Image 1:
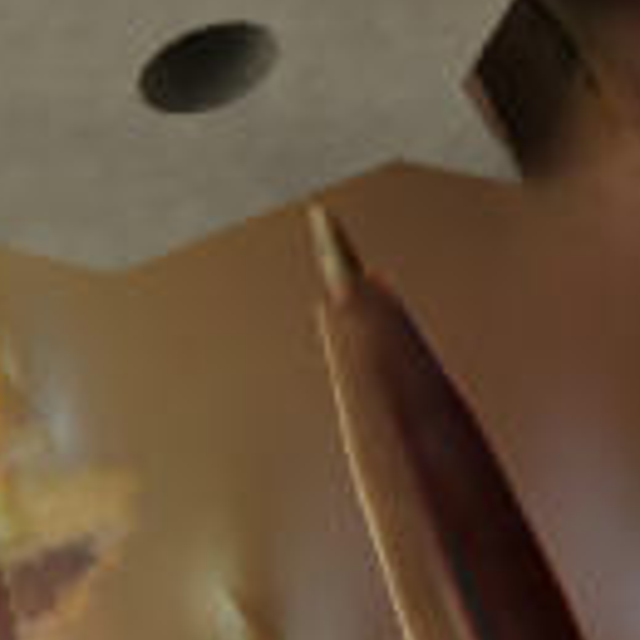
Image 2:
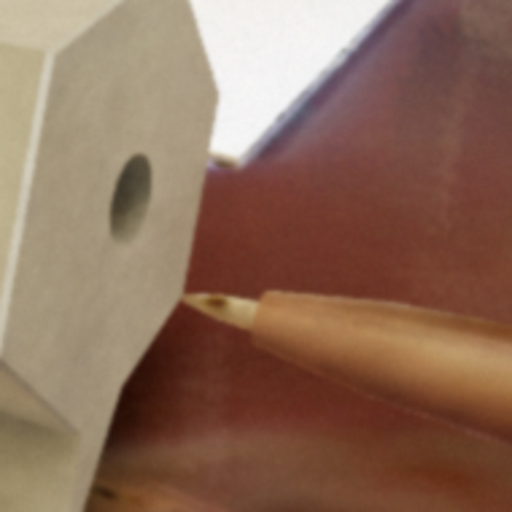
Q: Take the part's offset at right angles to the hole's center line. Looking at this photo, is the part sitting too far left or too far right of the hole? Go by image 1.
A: It's sitting too far right.

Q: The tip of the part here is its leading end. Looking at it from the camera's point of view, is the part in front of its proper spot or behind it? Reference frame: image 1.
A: behind
